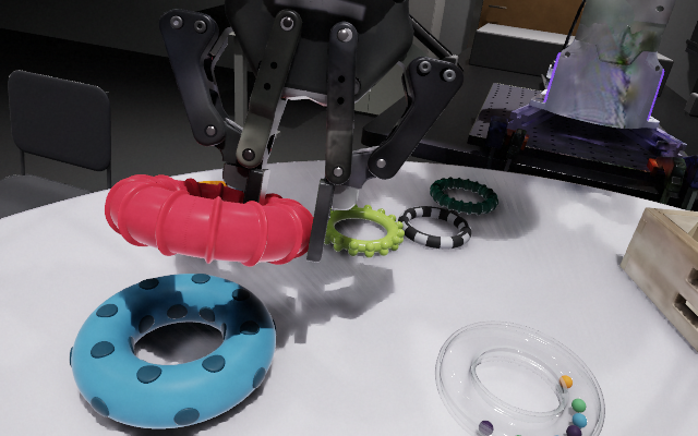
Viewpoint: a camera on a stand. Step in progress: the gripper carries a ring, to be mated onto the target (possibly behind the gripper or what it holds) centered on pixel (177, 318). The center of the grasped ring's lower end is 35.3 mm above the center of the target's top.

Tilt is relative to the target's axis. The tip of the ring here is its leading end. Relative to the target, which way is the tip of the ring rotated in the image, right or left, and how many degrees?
Left, 11.0 degrees
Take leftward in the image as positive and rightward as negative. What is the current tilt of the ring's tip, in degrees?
11.0°
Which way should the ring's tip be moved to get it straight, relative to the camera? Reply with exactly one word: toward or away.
away
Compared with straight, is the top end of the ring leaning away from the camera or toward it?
Away
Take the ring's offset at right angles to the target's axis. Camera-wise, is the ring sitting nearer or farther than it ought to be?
farther
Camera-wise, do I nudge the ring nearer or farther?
nearer
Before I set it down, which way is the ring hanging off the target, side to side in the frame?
Right
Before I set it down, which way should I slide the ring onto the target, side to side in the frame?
Left
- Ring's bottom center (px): [211, 245]
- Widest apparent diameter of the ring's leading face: 177 px
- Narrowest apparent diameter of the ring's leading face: 36 px
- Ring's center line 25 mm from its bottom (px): [219, 195]
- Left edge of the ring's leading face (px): [118, 234]
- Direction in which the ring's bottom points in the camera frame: [-0.19, 0.98, 0.11]
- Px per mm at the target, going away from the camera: 1.3
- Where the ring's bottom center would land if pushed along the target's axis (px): [213, 302]
